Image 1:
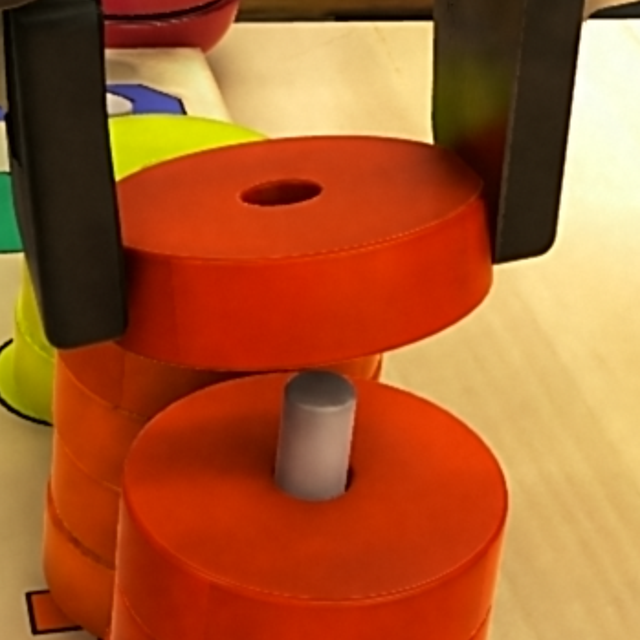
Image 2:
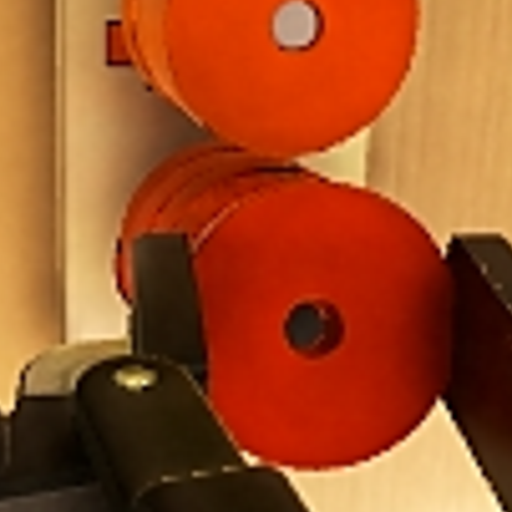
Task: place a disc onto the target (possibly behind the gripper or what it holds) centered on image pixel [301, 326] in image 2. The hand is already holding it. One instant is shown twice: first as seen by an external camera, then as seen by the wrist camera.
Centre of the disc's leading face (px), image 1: x=296, y=294
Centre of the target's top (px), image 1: x=320, y=387
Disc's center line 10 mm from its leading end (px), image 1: x=288, y=192
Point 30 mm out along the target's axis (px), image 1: x=353, y=100
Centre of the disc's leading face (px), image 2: x=304, y=321
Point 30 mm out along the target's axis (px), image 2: x=375, y=400
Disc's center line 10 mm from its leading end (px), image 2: x=318, y=327
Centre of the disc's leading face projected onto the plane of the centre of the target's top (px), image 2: x=286, y=304
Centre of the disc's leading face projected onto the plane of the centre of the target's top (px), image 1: x=288, y=369

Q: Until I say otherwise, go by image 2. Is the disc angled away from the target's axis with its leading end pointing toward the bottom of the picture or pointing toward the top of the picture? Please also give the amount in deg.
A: 12.7° down

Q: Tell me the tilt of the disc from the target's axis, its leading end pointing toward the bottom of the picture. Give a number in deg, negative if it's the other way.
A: 12.7

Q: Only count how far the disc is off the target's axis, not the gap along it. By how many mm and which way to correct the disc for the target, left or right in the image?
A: 2 mm right

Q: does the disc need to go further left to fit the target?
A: no

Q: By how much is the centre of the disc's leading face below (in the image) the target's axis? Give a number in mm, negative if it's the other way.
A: -3

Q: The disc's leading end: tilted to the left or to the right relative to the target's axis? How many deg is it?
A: 6.9° right

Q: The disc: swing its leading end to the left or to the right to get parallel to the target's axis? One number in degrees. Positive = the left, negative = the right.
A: 6.9
